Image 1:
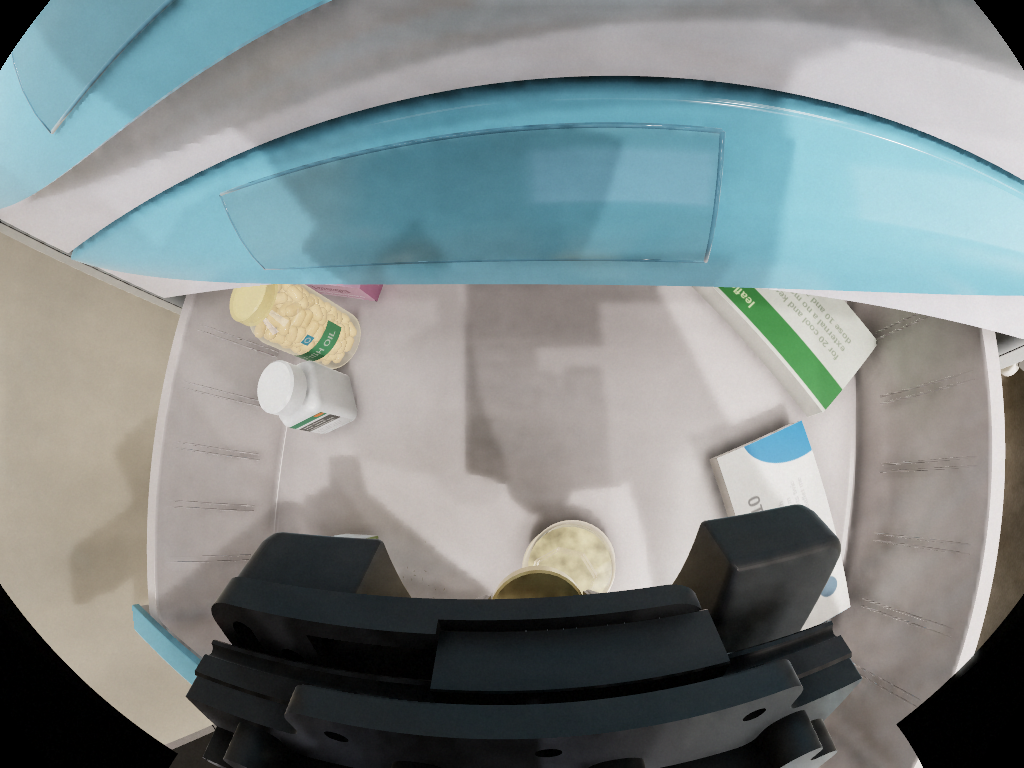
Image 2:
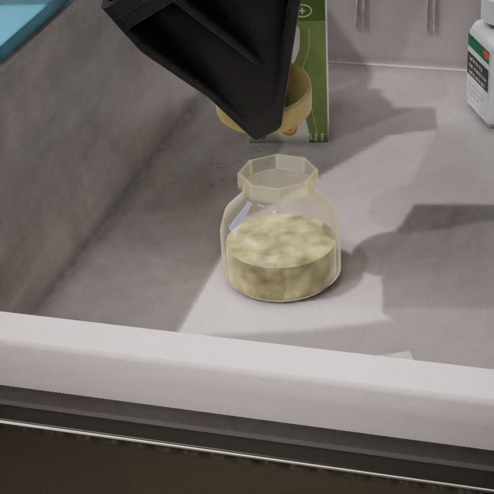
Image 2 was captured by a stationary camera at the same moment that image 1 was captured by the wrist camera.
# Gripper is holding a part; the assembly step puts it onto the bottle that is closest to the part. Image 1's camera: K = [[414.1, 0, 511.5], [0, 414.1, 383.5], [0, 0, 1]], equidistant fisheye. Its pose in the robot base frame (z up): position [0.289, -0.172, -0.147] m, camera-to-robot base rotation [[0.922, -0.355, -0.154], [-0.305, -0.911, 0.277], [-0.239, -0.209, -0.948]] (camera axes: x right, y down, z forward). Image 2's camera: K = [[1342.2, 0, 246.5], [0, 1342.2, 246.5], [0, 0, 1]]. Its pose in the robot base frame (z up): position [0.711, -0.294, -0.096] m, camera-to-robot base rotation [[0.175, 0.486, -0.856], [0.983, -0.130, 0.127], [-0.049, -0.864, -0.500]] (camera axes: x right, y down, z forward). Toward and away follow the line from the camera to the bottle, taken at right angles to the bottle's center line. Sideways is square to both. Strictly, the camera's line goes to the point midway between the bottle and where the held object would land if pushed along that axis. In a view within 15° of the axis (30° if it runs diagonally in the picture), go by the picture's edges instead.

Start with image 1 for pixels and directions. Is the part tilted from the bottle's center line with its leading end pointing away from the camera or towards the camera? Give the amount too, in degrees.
7 degrees away
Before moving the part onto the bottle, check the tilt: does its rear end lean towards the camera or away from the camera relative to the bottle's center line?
towards
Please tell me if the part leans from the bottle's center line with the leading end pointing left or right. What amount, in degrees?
10 degrees left
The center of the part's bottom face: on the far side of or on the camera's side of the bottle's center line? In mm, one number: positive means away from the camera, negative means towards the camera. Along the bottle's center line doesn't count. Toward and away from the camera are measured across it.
8
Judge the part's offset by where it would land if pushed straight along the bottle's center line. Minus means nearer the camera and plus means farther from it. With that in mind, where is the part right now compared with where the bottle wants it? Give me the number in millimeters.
+8 mm
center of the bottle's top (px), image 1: (562, 581)
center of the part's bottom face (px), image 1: (537, 608)
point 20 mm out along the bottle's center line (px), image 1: (556, 594)
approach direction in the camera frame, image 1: [0.24, 0.21, 0.95]
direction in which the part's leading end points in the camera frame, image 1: [0.03, 0.24, 0.97]
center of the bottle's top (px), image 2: (277, 171)
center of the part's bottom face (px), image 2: (263, 105)
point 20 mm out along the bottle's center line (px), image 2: (275, 124)
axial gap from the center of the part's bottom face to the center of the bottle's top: 25 mm
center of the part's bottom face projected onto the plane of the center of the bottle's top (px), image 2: (266, 163)
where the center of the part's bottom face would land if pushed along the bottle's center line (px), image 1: (547, 592)
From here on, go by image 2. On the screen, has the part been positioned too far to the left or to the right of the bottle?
It has been positioned too far to the left.
